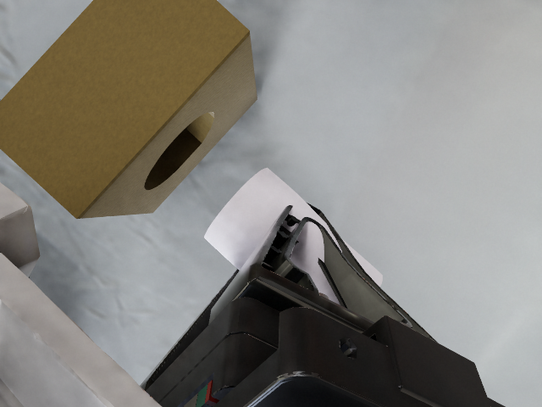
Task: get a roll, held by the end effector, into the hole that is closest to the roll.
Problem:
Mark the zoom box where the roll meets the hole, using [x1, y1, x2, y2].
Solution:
[90, 70, 410, 390]
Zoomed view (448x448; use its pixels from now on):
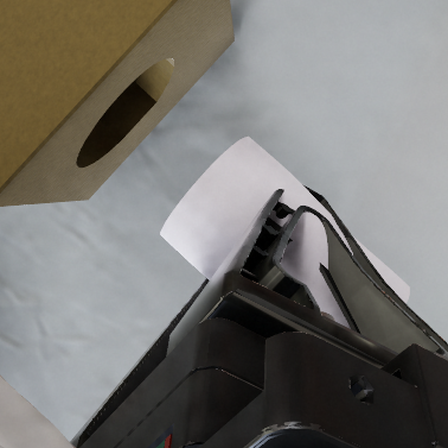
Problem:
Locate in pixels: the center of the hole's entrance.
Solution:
(126, 114)
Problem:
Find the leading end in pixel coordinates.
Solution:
(205, 186)
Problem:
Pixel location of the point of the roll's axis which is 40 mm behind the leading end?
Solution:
(316, 289)
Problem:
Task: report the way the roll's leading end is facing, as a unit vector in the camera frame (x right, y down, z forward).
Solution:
[-0.74, -0.67, 0.08]
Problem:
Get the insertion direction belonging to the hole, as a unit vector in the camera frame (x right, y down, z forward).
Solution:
[-0.74, -0.68, 0.00]
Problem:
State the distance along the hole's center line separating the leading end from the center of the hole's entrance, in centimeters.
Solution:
2.8 cm
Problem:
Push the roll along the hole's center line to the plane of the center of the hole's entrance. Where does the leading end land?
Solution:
(128, 115)
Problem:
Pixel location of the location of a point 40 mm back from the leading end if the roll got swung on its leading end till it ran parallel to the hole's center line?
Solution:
(315, 288)
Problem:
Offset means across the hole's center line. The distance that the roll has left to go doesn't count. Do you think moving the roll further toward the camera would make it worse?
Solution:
No
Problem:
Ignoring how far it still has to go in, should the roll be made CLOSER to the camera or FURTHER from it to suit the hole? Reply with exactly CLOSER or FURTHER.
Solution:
CLOSER
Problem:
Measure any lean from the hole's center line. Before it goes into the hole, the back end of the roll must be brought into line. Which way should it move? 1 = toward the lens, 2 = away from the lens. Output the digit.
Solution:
2
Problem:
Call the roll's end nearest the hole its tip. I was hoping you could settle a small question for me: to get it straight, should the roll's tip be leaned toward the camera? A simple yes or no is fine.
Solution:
Yes
